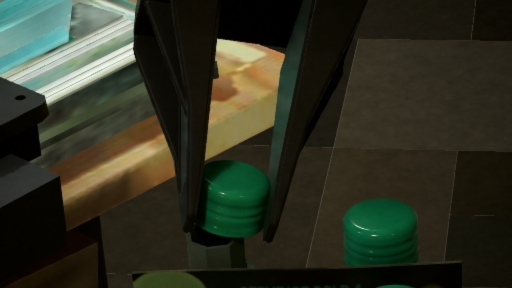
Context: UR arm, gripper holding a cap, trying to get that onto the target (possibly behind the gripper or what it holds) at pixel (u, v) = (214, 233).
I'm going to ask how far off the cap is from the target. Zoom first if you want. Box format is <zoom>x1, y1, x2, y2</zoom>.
<zoom>160, 128, 320, 288</zoom>
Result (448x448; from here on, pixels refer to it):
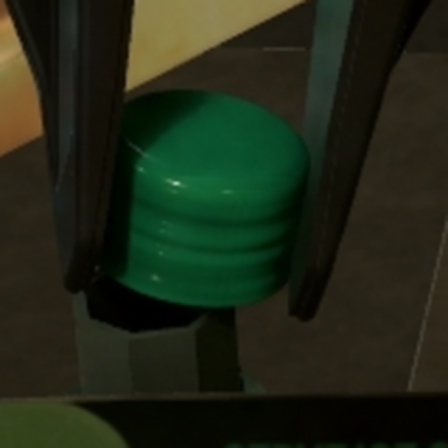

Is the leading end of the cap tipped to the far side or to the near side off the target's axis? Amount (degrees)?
1° to the near side

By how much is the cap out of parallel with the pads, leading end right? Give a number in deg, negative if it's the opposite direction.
0

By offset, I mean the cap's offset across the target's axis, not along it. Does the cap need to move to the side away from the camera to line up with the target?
No

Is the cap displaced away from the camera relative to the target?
Yes

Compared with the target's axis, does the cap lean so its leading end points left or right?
left

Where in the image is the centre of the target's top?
(152, 295)

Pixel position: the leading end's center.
(186, 253)

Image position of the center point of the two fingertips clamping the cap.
(203, 286)

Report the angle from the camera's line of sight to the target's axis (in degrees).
59

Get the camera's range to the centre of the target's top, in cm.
69.3 cm

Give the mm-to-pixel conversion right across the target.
8.3

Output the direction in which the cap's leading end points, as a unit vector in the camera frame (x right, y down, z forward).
[-0.17, 0.88, 0.45]

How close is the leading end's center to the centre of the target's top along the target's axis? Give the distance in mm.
3.9 mm

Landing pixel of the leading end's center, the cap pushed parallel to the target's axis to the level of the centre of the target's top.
(189, 281)

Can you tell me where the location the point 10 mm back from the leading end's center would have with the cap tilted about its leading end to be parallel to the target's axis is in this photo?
(181, 182)
